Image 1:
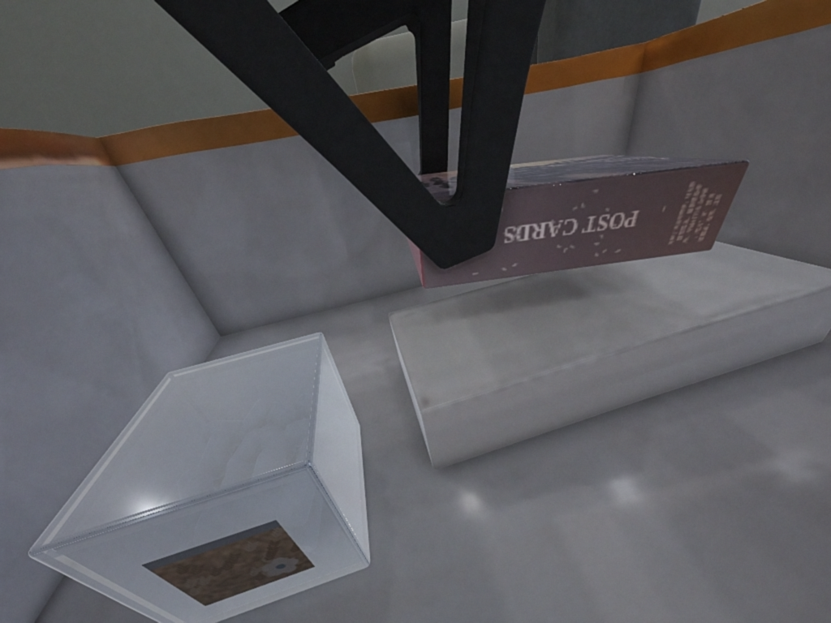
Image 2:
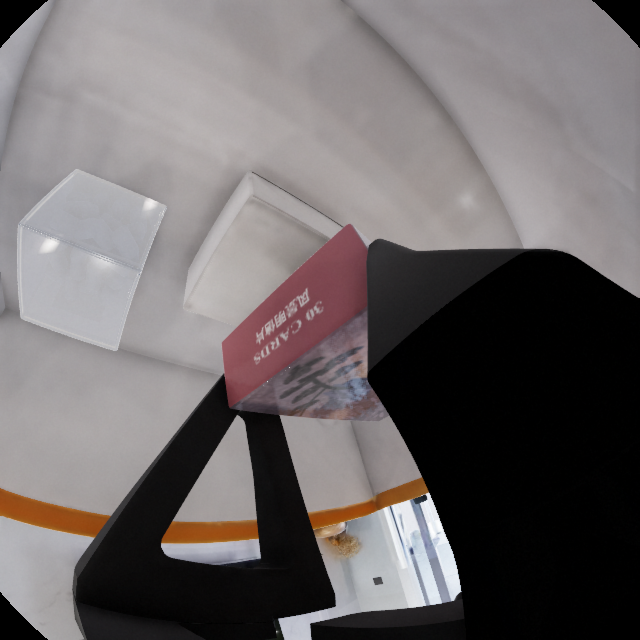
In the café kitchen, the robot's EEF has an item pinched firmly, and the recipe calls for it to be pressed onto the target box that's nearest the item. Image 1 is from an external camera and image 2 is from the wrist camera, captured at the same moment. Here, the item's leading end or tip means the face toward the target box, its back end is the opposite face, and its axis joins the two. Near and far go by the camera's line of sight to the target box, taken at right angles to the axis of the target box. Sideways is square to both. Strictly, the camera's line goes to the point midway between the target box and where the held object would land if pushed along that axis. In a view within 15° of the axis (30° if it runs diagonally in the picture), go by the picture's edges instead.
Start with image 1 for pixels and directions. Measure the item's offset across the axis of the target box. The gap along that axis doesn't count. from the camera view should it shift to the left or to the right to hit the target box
to the right
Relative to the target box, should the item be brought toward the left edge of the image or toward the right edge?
It should be brought toward the right edge.
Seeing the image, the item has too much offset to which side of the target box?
The left
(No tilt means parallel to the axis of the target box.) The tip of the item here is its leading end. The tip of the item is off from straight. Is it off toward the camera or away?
toward
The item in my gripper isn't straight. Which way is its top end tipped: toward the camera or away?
Away from the camera.
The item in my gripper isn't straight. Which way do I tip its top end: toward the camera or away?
Toward the camera.
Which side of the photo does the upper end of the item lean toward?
The right.
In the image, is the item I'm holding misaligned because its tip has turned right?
No
